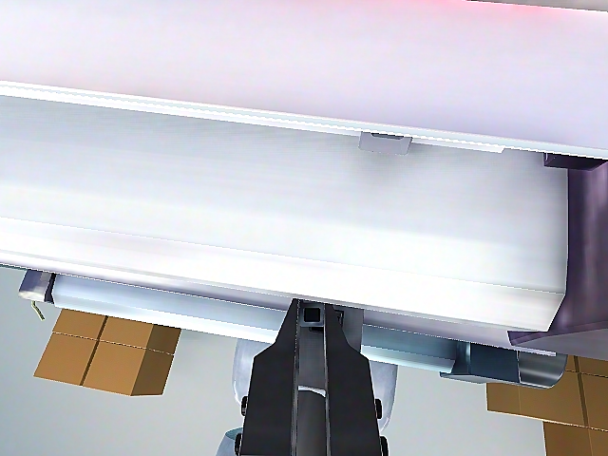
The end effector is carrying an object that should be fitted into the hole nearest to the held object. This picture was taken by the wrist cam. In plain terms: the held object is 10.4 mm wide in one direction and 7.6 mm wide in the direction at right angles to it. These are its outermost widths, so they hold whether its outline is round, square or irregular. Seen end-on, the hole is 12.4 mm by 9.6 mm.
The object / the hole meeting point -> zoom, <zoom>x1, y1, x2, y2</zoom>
<zoom>260, 260, 380, 380</zoom>
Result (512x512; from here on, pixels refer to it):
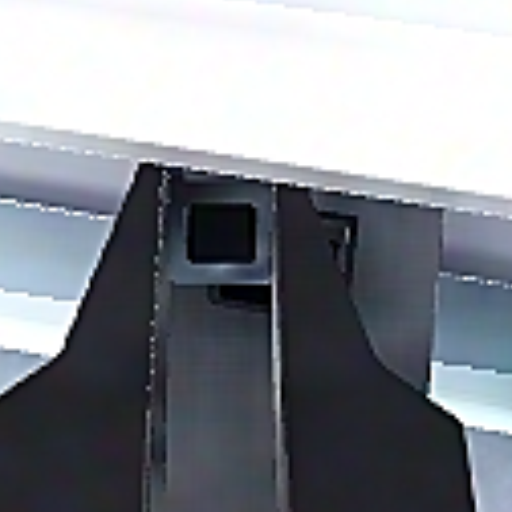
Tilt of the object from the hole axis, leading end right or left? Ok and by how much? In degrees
right, 1°
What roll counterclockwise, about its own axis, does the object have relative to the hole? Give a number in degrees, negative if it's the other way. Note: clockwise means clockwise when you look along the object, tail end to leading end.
9
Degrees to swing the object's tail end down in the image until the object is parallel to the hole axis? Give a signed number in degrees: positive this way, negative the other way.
18
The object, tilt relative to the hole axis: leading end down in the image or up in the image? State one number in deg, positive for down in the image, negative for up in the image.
18
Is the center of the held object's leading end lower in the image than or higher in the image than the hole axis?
lower
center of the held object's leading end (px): [221, 248]
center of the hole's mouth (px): [283, 259]
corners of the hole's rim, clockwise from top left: [229, 202], [349, 222], [338, 318], [215, 297]
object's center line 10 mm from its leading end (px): [220, 195]
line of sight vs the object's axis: 28°
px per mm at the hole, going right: 9.8
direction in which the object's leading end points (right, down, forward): [0.03, 0.68, 0.74]
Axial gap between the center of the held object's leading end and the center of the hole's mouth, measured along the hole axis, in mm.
Unclear when looking along the axis: probably 7 to 23 mm. A look from the side would settle it.
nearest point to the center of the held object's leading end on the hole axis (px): [288, 240]
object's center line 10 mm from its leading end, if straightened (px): [222, 229]
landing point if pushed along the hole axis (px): [220, 267]
